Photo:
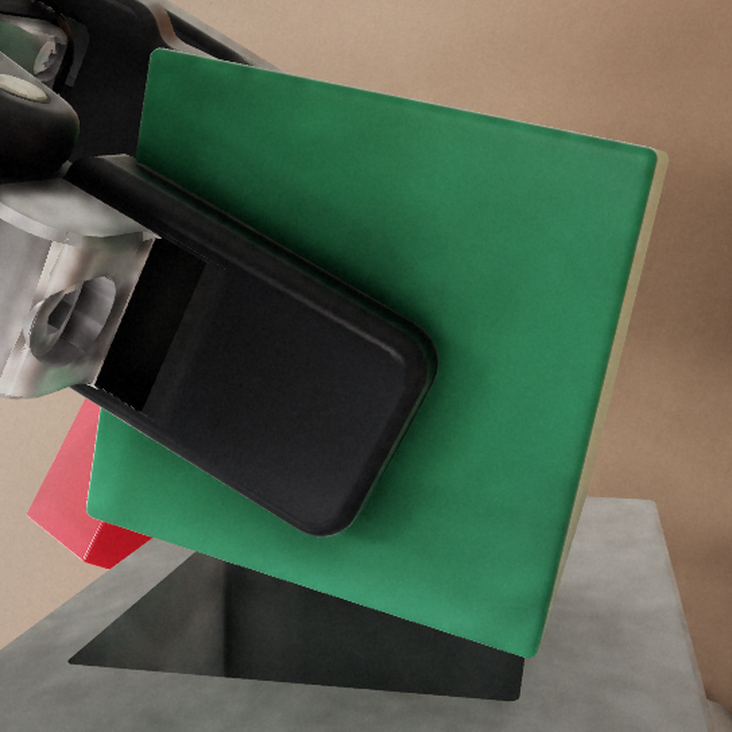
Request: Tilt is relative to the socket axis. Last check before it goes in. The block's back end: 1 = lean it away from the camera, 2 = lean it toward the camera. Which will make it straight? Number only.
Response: 1
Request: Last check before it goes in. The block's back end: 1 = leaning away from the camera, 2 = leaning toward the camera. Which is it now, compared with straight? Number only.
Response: 2
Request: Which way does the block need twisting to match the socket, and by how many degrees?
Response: Counterclockwise, 5°
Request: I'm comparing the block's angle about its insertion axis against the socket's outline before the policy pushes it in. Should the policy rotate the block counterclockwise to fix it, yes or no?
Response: Yes.
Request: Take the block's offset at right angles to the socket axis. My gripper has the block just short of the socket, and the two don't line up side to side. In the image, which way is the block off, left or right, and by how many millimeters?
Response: Right, 3.9 mm
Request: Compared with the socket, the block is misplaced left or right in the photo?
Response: Right
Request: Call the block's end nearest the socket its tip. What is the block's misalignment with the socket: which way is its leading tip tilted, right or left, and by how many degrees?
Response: Left, 10 degrees
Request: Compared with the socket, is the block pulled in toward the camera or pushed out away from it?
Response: Pulled in
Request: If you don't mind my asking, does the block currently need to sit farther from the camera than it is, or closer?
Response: farther
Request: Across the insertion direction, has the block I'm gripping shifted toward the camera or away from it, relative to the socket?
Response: It has shifted toward the camera.
